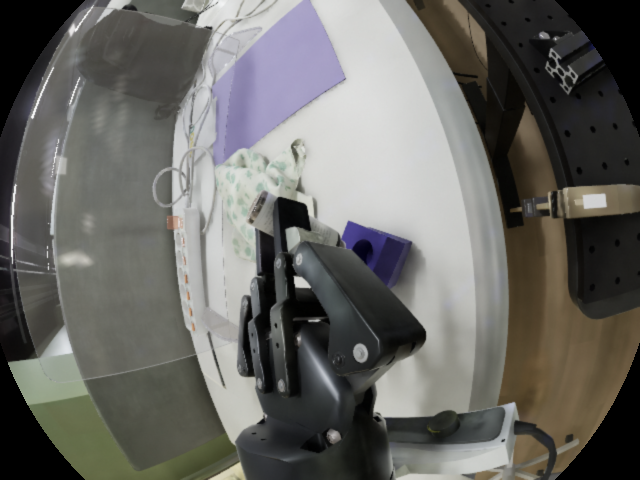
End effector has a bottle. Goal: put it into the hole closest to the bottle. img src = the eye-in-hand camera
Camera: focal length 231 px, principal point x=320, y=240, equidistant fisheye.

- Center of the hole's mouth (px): x=361, y=253
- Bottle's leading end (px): x=338, y=250
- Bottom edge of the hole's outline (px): x=357, y=268
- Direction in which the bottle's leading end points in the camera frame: [0.79, 0.42, 0.44]
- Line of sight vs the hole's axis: 44 degrees
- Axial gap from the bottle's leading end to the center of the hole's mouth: 28 mm
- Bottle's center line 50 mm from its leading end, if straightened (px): x=278, y=235
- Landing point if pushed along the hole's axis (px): x=364, y=257
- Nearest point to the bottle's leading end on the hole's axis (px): x=336, y=246

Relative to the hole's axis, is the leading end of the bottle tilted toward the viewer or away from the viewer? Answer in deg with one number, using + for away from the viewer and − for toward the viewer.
-8

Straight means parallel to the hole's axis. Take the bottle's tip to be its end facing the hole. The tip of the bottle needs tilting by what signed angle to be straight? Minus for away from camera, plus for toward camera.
-8°

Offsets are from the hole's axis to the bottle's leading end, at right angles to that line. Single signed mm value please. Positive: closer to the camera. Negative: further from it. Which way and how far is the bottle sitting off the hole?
4

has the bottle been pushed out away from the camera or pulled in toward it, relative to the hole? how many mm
pulled in toward the camera, 4 mm
